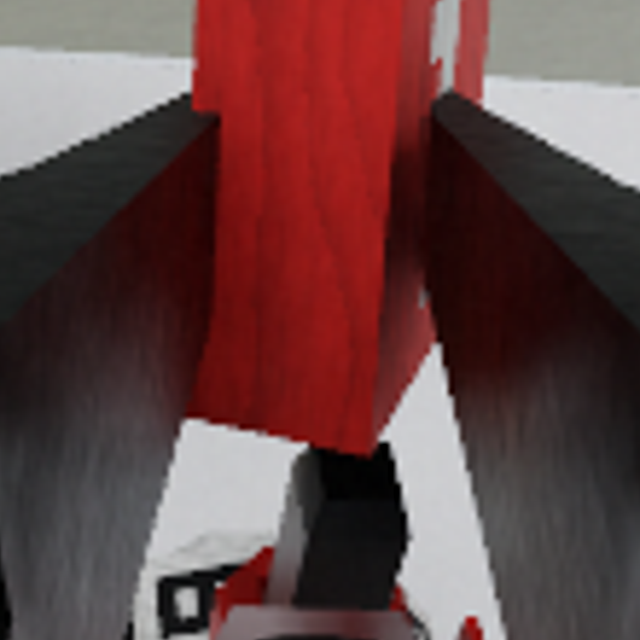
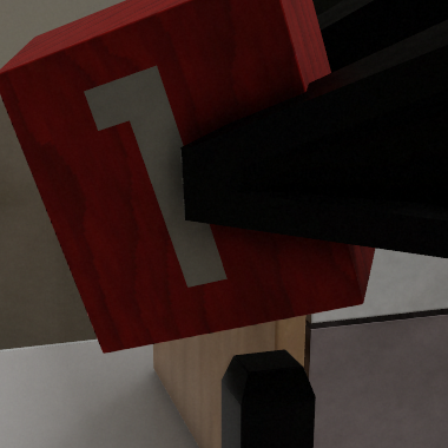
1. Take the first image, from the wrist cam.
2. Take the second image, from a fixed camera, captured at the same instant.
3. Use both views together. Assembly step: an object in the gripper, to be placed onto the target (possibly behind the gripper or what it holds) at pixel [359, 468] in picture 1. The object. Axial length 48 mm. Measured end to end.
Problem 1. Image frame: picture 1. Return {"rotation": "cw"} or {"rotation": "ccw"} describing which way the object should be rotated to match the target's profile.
{"rotation": "ccw"}

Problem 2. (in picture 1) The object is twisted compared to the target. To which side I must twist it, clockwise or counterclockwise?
Counterclockwise

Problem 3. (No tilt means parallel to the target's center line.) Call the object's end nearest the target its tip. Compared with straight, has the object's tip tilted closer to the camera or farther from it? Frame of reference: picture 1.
Closer to the camera.

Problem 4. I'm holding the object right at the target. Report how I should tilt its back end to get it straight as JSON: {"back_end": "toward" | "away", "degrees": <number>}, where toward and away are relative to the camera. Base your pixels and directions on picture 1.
{"back_end": "toward", "degrees": 16}

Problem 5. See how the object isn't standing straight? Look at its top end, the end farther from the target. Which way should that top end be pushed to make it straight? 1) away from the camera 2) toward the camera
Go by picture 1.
2

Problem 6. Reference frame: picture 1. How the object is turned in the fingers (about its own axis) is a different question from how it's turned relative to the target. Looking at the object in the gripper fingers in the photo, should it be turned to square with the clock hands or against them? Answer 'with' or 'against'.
against

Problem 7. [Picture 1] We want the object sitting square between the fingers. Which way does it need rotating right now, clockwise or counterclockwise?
It needs rotating counterclockwise, by 17°.

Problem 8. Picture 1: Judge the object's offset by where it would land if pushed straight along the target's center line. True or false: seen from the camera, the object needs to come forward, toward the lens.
True

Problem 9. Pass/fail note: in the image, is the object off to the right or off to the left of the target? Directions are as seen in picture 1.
Off to the left

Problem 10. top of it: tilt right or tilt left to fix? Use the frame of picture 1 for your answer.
right

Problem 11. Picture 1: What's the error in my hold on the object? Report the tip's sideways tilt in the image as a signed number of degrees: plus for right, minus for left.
8°

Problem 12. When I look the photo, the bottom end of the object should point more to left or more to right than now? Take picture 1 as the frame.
left
